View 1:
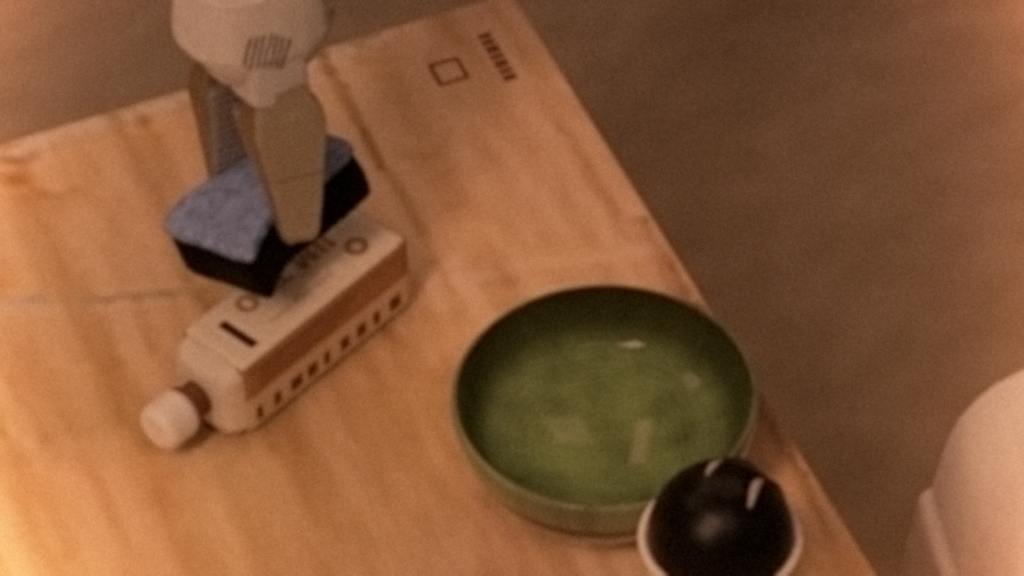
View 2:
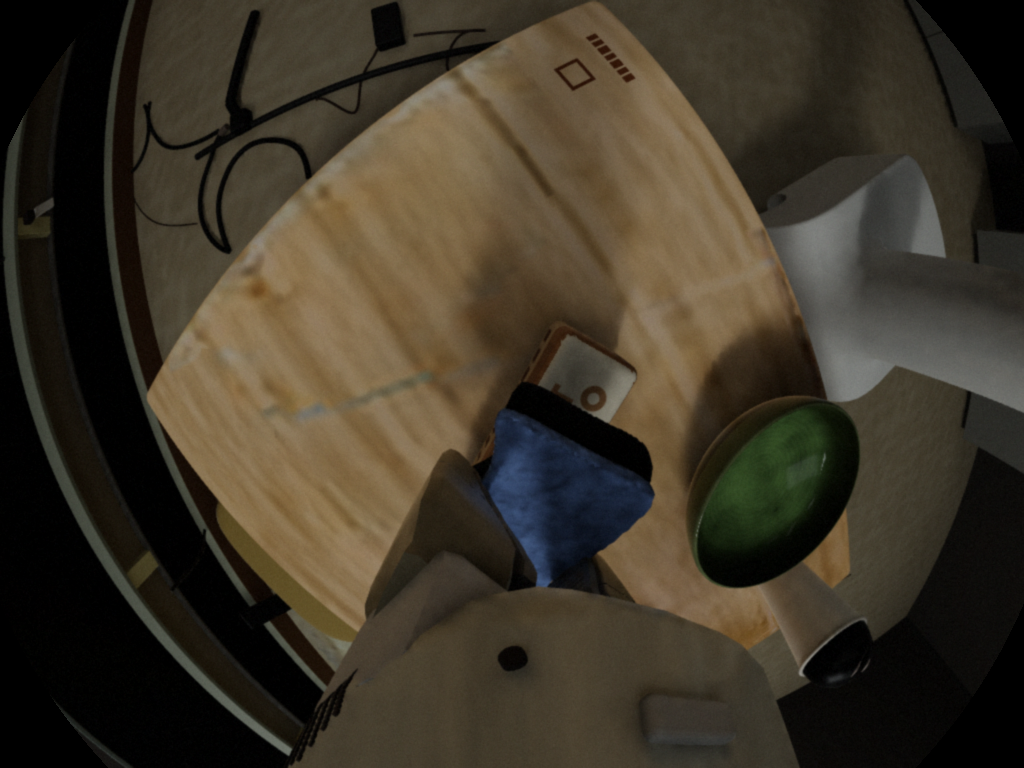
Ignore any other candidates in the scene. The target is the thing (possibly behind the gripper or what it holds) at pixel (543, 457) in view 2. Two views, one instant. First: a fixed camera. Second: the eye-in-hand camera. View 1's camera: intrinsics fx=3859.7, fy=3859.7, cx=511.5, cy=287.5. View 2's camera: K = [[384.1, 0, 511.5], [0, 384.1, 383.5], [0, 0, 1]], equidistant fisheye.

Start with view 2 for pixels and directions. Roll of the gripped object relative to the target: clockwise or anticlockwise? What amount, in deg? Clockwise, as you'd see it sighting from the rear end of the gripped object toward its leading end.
1° anticlockwise

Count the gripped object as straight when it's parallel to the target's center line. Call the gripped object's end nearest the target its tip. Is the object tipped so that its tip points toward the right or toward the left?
Its tip points toward the right.

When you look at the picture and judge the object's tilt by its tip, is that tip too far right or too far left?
The tip is too far right.

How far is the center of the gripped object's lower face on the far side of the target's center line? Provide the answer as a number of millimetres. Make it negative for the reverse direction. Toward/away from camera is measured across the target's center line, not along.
-6.3
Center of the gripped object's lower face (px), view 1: [279, 230]
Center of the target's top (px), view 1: [295, 282]
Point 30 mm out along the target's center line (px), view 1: [292, 249]
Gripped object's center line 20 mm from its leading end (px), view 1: [268, 208]
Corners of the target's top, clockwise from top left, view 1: [184, 328], [346, 201], [403, 237], [242, 366]
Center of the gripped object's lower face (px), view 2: [533, 483]
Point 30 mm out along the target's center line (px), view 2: [547, 481]
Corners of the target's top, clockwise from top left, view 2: [568, 336], [637, 376], [521, 549], [458, 523]
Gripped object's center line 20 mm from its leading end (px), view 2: [524, 505]
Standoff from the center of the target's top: 40.4 mm
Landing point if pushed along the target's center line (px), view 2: [529, 450]
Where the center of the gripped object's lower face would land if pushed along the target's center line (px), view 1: [283, 275]
